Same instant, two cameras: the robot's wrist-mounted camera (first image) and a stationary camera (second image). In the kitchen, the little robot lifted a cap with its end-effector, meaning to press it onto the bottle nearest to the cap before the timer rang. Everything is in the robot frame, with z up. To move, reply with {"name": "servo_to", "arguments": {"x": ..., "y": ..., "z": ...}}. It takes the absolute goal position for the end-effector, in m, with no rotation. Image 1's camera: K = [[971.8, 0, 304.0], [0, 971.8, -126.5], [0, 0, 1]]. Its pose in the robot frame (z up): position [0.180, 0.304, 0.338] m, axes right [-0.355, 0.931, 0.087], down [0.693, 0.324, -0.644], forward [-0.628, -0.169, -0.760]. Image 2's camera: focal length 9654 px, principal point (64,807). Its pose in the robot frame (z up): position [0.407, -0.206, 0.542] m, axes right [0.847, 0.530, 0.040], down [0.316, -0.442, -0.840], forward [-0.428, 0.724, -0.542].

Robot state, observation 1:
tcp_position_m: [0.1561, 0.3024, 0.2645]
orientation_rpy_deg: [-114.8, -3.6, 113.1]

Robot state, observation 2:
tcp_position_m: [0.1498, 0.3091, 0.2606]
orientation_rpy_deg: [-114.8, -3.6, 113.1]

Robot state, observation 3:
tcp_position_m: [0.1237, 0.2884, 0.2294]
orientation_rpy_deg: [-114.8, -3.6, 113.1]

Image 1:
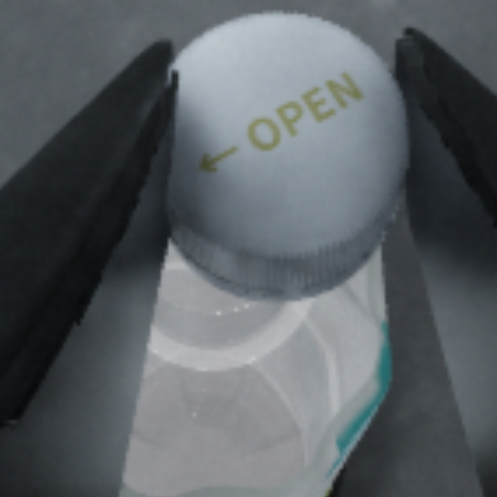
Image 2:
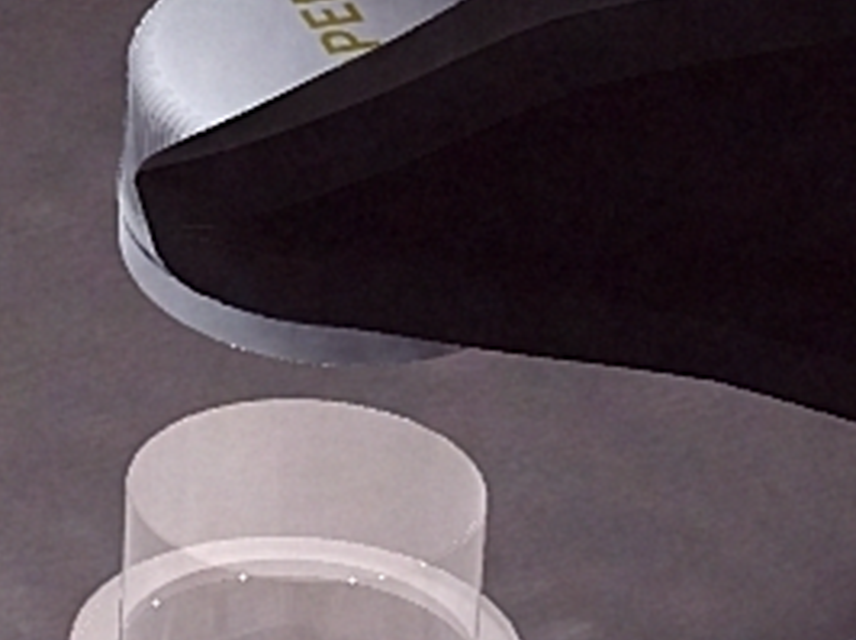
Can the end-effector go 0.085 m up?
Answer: {"name": "servo_to", "arguments": {"x": 0.1237, "y": 0.2884, "z": 0.3144}}
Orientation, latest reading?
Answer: [-114.8, -3.6, 113.1]
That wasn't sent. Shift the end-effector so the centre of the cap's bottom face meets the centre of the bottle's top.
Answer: {"name": "servo_to", "arguments": {"x": 0.1260, "y": 0.2818, "z": 0.2145}}
